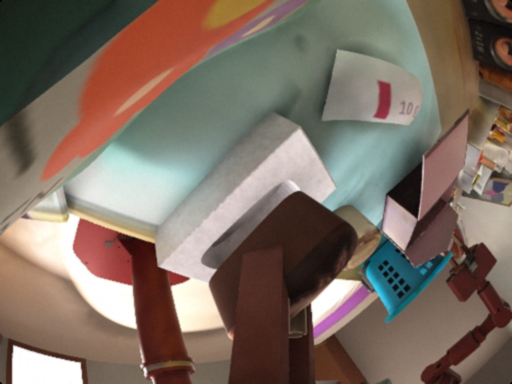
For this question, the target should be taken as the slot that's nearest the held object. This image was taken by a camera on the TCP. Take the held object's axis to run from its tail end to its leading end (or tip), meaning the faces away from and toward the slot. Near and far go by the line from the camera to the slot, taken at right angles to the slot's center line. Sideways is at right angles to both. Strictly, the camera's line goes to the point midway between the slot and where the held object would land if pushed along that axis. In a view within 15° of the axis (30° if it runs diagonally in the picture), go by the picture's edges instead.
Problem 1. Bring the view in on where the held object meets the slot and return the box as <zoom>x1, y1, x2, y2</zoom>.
<zoom>140, 140, 360, 360</zoom>
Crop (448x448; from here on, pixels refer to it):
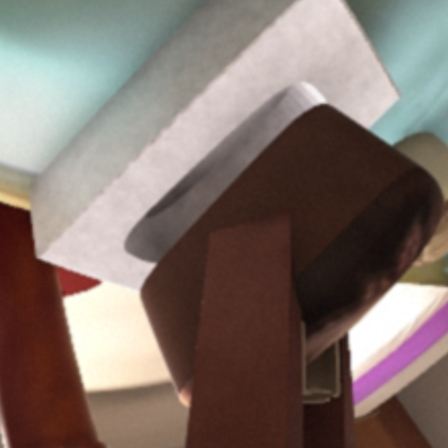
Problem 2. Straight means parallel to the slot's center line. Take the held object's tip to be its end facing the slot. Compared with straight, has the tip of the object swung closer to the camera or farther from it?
farther
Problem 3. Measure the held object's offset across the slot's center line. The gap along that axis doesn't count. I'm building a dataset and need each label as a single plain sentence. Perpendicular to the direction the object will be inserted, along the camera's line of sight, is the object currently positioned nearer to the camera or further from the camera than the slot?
It is positioned nearer to the camera.
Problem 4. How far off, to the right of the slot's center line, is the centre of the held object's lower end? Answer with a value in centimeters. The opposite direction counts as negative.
0.0
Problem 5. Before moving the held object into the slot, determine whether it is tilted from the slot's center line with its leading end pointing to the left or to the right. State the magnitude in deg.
3.9° left
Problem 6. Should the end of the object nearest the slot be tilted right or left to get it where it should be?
right
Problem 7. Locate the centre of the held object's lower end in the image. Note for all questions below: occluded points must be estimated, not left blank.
(248,220)
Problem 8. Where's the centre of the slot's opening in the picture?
(225,183)
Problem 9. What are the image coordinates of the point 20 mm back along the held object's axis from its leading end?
(281,265)
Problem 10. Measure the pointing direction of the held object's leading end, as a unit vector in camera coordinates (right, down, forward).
[-0.41, -0.38, 0.83]
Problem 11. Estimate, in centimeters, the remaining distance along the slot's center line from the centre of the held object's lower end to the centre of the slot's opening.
1.8 cm
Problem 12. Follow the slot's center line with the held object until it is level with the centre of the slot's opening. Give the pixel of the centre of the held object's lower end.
(223,178)
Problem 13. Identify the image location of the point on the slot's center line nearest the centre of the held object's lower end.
(250,224)
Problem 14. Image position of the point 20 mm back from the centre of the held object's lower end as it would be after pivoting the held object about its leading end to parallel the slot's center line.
(280,273)
